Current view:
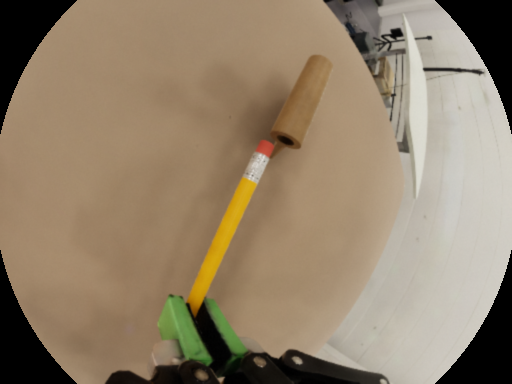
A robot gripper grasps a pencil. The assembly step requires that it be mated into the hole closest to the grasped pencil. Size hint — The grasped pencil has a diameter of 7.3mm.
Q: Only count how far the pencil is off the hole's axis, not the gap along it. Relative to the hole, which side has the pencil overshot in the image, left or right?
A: Left

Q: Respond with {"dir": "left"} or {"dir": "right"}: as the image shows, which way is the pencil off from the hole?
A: {"dir": "left"}

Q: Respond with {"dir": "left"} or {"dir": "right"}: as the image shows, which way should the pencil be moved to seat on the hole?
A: {"dir": "right"}

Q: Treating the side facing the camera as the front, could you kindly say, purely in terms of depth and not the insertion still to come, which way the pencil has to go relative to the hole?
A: Toward the back

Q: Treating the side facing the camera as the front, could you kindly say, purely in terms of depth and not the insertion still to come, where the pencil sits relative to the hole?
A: In front of it

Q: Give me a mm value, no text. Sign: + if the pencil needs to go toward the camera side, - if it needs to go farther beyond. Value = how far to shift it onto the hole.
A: -4
